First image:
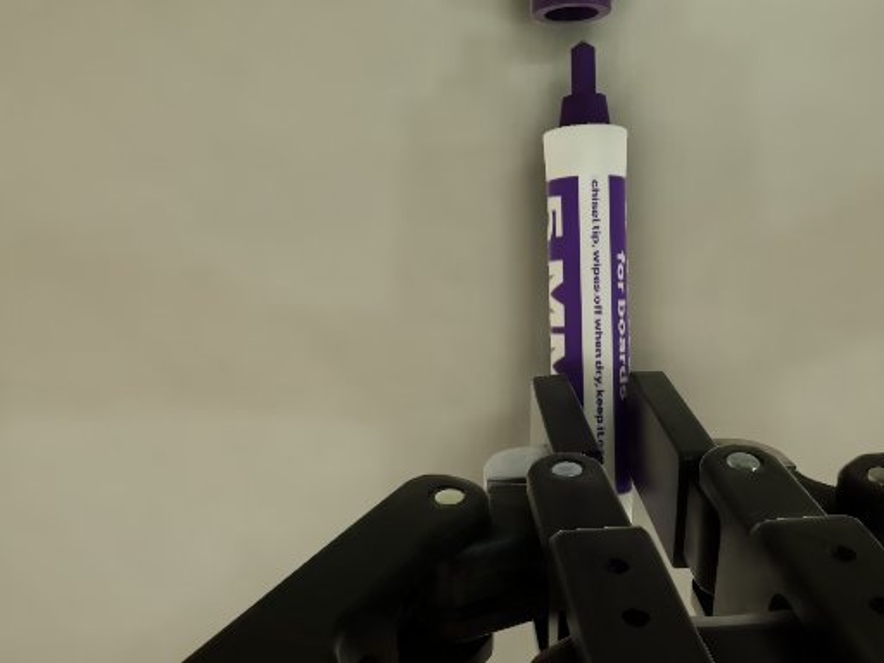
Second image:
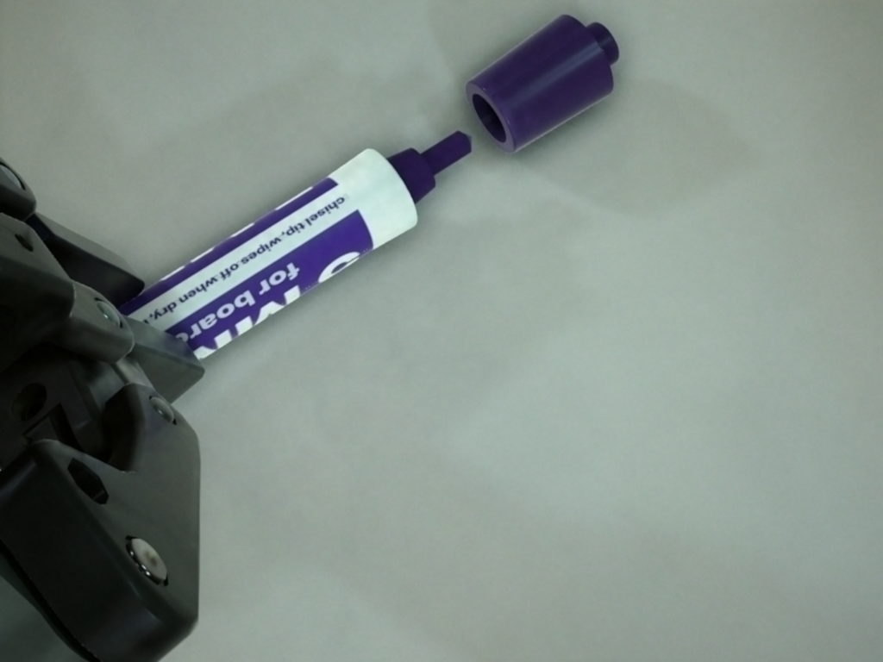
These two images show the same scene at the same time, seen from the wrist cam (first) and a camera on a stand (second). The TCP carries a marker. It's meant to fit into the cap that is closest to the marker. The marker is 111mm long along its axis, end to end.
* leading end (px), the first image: x=582, y=39
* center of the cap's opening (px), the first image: x=571, y=14
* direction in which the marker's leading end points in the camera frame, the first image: [-0.03, -1.00, -0.02]
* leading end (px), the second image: x=471, y=136
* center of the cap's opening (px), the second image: x=489, y=118
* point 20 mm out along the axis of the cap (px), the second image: x=406, y=173
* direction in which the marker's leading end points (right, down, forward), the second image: [0.80, -0.54, 0.25]
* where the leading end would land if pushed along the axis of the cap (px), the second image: x=495, y=121
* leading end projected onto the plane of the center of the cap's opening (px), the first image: x=582, y=11

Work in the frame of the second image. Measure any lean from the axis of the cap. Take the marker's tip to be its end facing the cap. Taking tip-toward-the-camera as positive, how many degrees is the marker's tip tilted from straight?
-4 degrees

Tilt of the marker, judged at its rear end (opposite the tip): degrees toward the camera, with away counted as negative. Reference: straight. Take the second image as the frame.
4°

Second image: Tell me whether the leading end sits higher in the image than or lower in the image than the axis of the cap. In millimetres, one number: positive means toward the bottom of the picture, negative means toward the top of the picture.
1.1

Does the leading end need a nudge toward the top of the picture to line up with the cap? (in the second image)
yes

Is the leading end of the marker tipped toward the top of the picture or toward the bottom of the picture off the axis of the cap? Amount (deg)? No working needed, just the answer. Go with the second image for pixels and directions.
down, 1°

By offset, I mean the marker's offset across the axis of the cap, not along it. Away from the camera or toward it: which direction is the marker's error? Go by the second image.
Toward the camera.

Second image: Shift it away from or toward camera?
Away

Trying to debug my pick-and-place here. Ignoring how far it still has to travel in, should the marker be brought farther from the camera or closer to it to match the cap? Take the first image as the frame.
Farther

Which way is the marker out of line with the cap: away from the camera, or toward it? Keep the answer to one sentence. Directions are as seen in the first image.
It is out of line toward the camera.
